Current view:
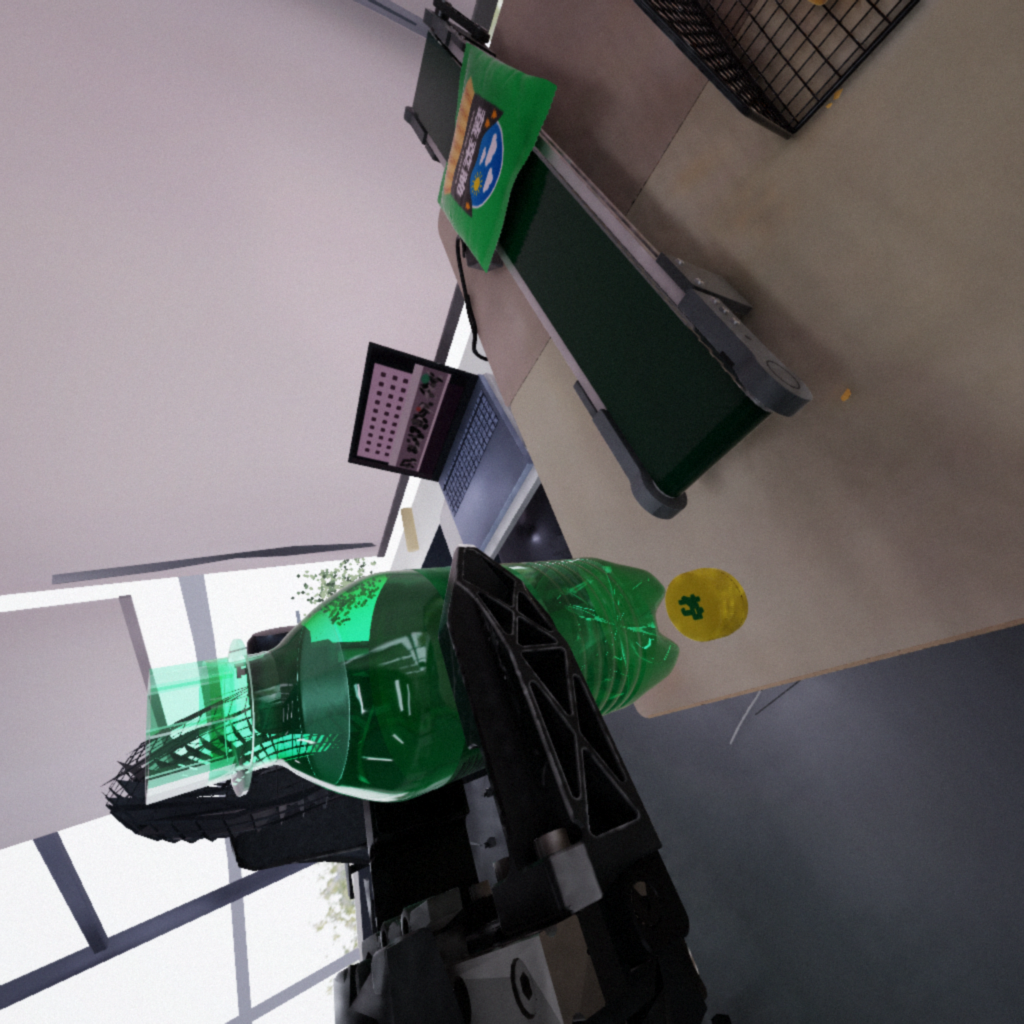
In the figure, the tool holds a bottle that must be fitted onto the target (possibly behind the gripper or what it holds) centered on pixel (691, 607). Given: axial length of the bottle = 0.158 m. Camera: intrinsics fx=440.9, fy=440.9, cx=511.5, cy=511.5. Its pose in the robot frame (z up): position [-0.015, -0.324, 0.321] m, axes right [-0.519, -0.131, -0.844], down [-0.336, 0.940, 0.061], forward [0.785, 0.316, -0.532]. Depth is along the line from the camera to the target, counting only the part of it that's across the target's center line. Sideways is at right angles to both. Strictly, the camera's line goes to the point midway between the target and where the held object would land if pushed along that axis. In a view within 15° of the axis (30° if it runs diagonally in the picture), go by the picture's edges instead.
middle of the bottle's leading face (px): (625, 623)
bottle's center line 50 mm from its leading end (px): (540, 643)
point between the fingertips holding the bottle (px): (424, 609)
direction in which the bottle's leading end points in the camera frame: [0.76, 0.02, 0.64]
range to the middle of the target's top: 20.4 cm
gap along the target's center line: 22 mm
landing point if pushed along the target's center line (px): (659, 614)
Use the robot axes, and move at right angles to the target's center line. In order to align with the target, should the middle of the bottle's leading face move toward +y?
no
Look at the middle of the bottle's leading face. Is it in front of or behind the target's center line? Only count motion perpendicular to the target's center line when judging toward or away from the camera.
behind
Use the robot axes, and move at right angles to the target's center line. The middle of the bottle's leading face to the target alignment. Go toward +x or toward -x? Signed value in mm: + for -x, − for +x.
14
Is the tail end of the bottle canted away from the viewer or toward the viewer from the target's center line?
toward
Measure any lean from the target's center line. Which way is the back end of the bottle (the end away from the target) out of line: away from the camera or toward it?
Toward it
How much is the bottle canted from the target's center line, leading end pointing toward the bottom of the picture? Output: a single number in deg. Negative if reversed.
1.3
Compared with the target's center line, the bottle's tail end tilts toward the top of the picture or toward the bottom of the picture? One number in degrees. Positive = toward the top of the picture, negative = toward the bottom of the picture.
1.3
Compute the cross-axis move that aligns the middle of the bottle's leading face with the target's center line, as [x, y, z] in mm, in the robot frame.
[-13.8, -11.6, 0.0]
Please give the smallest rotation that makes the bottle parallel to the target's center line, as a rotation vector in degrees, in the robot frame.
[-7, 6, 0]
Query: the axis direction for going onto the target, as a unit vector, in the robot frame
[0.00, 0.00, -1.00]
